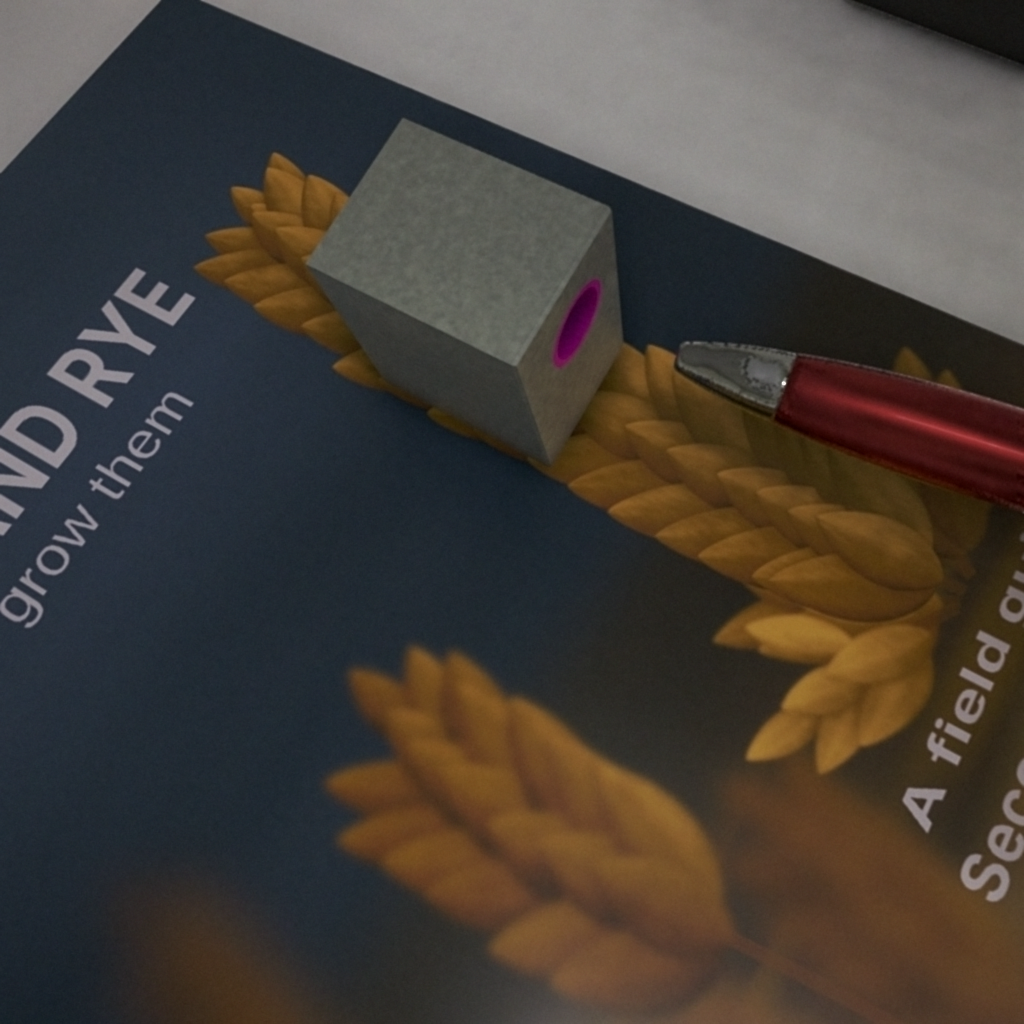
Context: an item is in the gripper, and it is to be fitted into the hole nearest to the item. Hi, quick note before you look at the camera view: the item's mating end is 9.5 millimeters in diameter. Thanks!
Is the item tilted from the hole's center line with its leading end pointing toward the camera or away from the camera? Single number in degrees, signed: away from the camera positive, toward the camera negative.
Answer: -5
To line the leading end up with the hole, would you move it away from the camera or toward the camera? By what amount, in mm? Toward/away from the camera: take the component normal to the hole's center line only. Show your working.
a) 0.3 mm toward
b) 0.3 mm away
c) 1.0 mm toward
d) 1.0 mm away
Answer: Leading end at (677, 355), hole at (577, 323)
Gap along the axis ≈ 15.4 mm
Pushed straight in, it lands at (581, 310)
Its miss has a component of 1.9 px toward the camera
Scale that way ≈ 1.96 px/mm
Offset = 1.9 / 1.96 = 1.0 mm
Final answer: d
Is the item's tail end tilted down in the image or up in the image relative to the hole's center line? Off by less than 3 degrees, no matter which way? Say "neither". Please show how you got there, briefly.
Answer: Leading end at (677, 355)
30 mm back along its center line: (891, 421)
If it were straight, that would be at (880, 449)
The difference has a component of 31.2 px up in the image
At about 7.73 px/mm, that's 31.2 / 7.73 = 4.0 mm
Its tail end leans asin(4.0 / 30) = 8° that way, so its leading end points down in the image
Final answer: up
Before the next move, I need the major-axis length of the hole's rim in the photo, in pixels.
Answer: 80
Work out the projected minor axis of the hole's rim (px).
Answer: 22
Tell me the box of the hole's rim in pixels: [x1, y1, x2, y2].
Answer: [557, 286, 596, 359]
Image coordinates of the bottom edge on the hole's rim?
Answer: (560, 360)
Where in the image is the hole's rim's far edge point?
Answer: (587, 328)
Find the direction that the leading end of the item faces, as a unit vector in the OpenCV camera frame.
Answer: [-0.92, -0.33, 0.20]
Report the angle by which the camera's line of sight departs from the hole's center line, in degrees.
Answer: 74
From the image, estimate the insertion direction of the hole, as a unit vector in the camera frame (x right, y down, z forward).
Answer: [-0.85, -0.46, 0.26]
